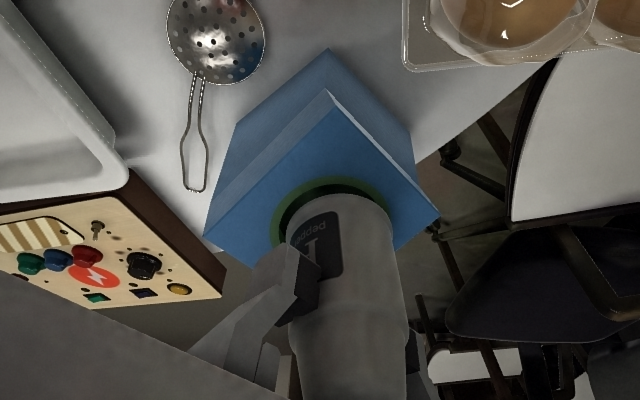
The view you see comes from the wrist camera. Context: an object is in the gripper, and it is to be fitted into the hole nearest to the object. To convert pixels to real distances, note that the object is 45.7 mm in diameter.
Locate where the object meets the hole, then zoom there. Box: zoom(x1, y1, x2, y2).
zoom(170, 70, 500, 400)
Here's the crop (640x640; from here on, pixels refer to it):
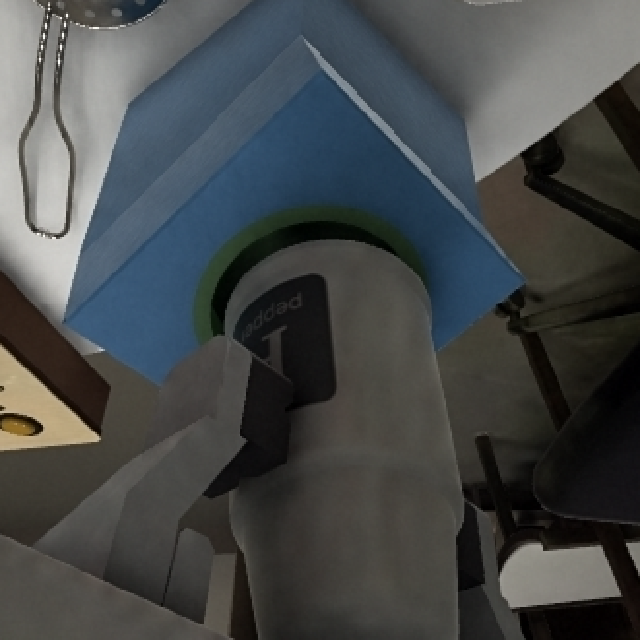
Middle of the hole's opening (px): [312, 311]
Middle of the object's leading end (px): [327, 321]
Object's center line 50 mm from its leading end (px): [347, 522]
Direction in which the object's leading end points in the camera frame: [-0.02, -0.59, 0.81]
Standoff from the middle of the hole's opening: 5.1 mm
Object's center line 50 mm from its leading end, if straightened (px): [383, 500]
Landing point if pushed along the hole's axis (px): [323, 308]
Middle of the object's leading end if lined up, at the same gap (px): [316, 324]

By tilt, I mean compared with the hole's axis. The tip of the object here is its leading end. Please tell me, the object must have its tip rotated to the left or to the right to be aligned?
To the left.

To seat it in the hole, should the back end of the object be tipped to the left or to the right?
right

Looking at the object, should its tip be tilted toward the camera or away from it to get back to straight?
away

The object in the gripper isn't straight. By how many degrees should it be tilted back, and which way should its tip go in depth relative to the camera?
4°, tip away from the camera

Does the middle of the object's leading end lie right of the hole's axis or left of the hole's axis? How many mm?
Right, 2.6 mm

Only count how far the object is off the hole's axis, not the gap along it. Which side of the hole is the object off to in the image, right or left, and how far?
Right, 2.6 mm
